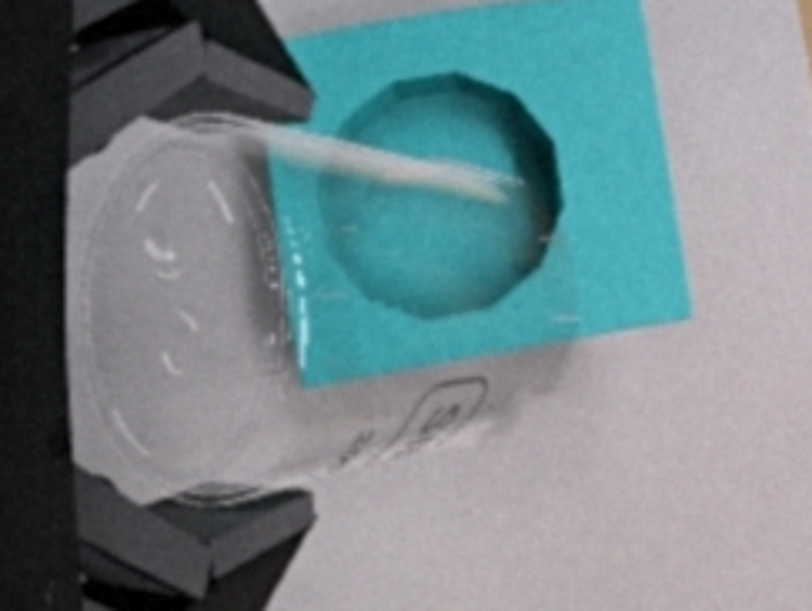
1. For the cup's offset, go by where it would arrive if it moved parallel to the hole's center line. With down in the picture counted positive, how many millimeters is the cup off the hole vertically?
35 mm
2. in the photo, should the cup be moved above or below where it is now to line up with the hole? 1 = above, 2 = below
1
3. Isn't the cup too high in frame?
No
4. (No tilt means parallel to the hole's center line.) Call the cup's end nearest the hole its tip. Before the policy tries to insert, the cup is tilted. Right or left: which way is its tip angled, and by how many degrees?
Right, 31 degrees
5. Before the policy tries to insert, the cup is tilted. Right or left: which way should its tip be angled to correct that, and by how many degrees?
Left, 31 degrees
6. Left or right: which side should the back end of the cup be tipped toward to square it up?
Right
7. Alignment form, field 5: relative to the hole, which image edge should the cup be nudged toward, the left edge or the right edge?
Left edge
